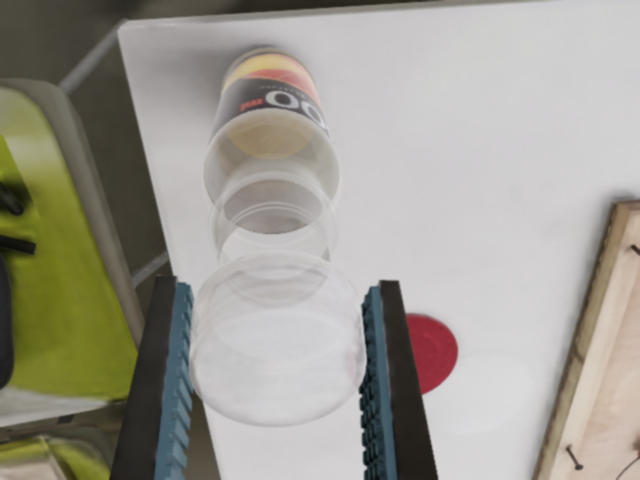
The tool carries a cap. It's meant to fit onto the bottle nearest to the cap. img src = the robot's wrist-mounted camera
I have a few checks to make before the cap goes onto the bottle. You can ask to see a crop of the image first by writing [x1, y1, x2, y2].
[160, 120, 420, 380]
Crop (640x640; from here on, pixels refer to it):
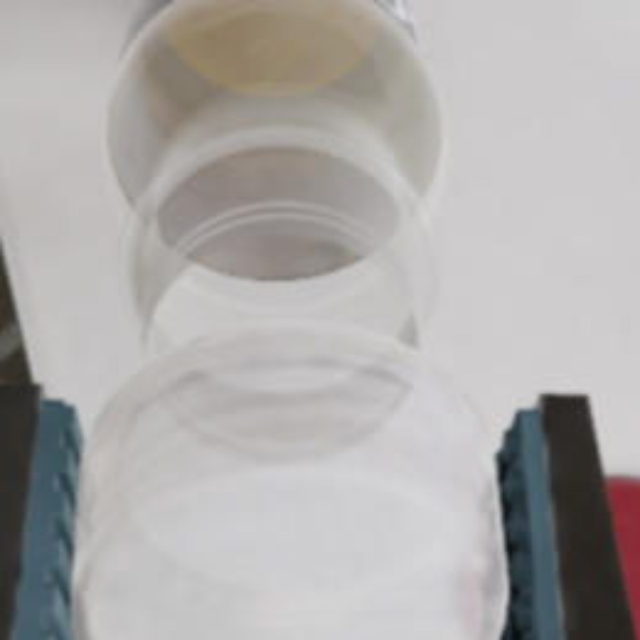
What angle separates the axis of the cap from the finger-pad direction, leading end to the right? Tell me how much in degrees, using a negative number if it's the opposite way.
-1
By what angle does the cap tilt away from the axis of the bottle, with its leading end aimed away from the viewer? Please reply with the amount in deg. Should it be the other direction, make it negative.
-5
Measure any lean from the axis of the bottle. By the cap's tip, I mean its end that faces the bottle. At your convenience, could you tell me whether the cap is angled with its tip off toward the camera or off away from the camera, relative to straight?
Toward
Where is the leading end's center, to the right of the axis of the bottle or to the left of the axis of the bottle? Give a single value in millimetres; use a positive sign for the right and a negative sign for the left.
0.4
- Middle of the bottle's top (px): (283, 342)
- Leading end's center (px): (289, 476)
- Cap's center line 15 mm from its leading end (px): (292, 586)
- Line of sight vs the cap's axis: 43 degrees
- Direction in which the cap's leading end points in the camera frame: [-0.09, -0.58, 0.81]
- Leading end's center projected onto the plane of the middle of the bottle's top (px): (286, 346)
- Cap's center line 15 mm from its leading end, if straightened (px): (291, 576)
